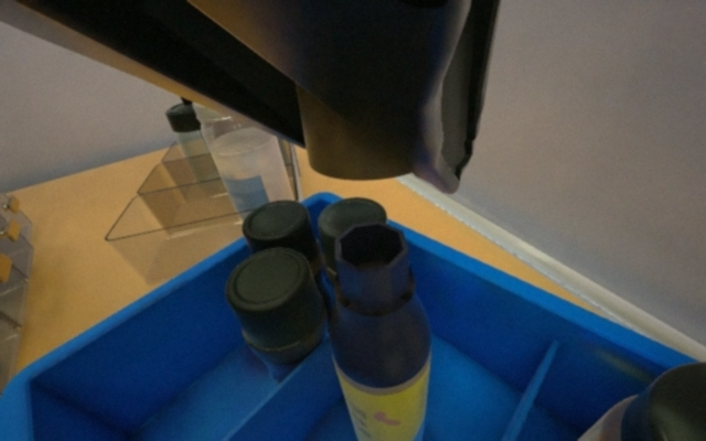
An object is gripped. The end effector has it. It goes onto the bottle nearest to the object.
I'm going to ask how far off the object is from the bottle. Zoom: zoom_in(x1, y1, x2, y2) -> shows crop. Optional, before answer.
zoom_in(280, 80, 550, 350)
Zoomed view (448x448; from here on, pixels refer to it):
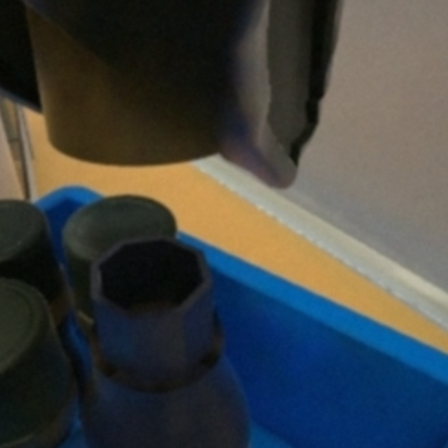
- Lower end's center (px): (151, 126)
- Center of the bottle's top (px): (149, 273)
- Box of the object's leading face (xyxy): [48, 96, 258, 168]
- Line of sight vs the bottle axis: 47 degrees
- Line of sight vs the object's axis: 71 degrees
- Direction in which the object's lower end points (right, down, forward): [0.09, 0.86, 0.51]
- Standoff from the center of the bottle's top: 27.0 mm
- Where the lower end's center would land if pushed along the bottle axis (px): (163, 277)
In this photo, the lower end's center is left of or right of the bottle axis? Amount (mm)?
Right, 2.3 mm
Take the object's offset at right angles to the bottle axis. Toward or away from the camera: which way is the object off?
Toward the camera
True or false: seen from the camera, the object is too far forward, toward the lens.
True
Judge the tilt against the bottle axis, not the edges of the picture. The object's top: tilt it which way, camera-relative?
Toward the camera.
